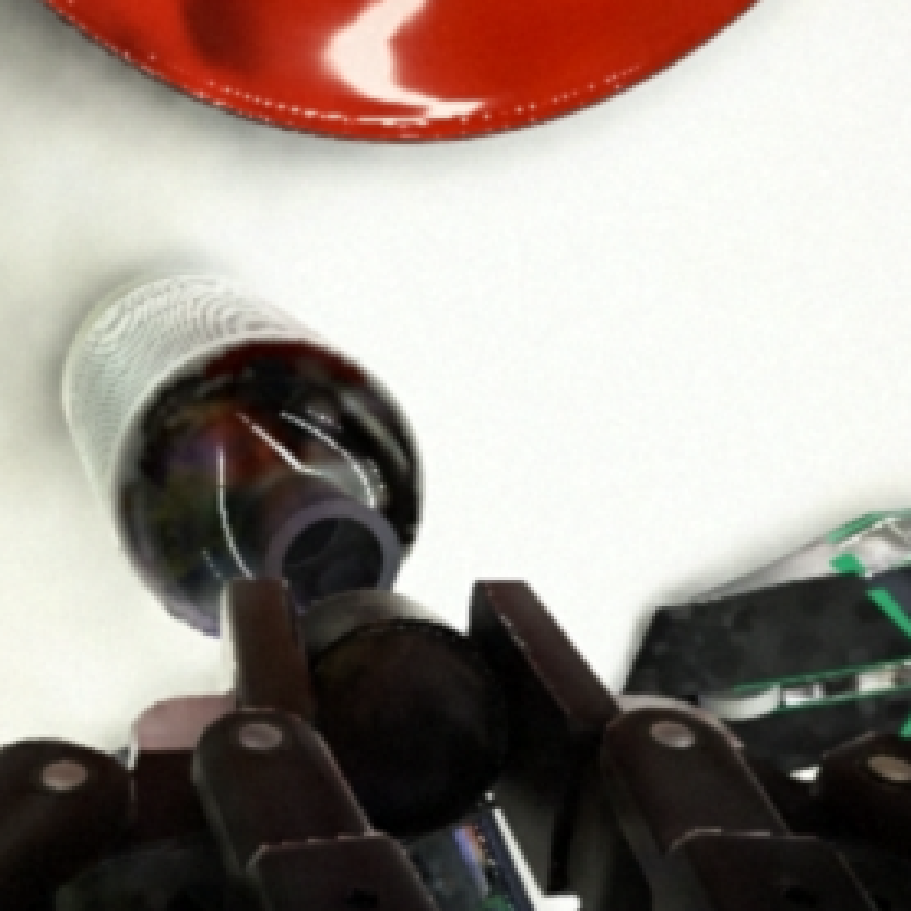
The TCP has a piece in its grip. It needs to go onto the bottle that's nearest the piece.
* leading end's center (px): (365, 689)
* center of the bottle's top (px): (332, 566)
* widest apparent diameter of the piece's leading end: 208 px
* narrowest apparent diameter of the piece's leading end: 199 px
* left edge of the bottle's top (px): (263, 571)
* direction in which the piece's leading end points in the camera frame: [-0.06, -0.09, 0.99]
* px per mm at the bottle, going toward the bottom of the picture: 6.0
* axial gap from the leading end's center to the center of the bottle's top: 38 mm
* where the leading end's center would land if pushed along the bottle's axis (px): (288, 582)
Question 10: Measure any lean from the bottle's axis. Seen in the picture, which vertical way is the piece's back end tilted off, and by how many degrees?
Up, 12°
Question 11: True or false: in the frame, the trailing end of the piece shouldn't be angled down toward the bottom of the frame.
False
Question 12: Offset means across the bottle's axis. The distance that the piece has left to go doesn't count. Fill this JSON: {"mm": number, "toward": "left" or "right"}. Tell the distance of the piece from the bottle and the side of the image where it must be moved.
{"mm": 7, "toward": "right"}
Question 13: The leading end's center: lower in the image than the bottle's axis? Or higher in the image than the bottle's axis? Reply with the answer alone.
lower
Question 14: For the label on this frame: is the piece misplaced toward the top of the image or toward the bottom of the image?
Bottom
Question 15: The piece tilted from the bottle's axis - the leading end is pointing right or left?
right
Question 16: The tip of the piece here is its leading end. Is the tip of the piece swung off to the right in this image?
Yes.
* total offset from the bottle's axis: 7 mm
